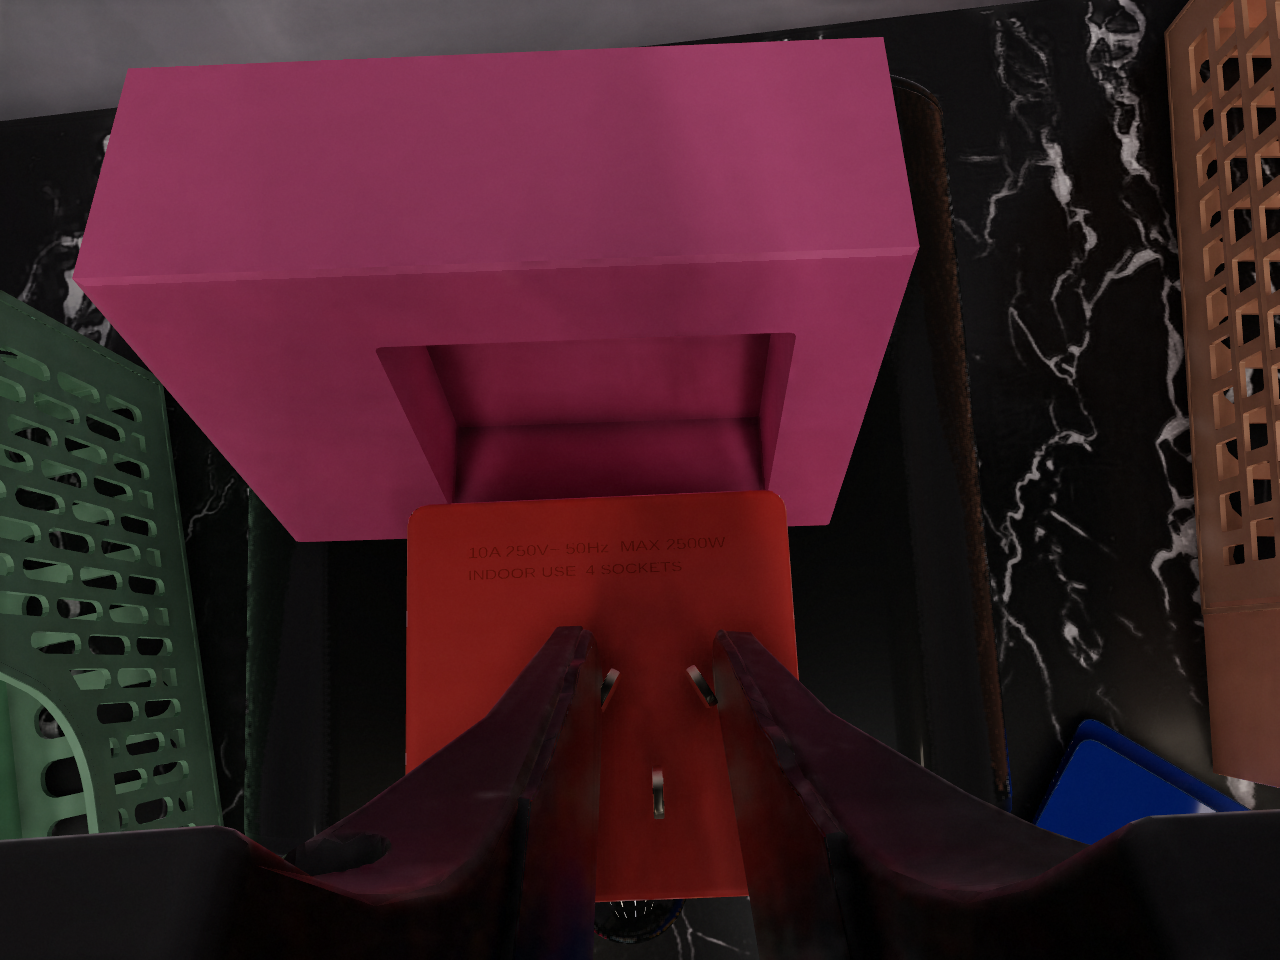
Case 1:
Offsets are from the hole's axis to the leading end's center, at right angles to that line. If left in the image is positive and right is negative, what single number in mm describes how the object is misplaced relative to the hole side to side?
-1 mm

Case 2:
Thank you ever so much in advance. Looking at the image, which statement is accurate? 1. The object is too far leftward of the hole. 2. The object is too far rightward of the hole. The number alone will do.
2

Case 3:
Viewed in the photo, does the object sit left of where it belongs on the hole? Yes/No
No

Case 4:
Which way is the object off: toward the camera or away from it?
Away from the camera, 21 mm.

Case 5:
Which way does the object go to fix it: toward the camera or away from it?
Toward the camera, 21 mm.

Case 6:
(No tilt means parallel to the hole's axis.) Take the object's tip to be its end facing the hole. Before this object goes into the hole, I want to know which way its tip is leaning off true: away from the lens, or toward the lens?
Toward the lens

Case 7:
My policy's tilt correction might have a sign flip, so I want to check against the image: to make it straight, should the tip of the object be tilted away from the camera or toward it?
The tip should be tilted away from the camera.

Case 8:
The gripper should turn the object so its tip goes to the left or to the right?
So the tip goes to the right.

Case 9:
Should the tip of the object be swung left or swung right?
It should be swung right.
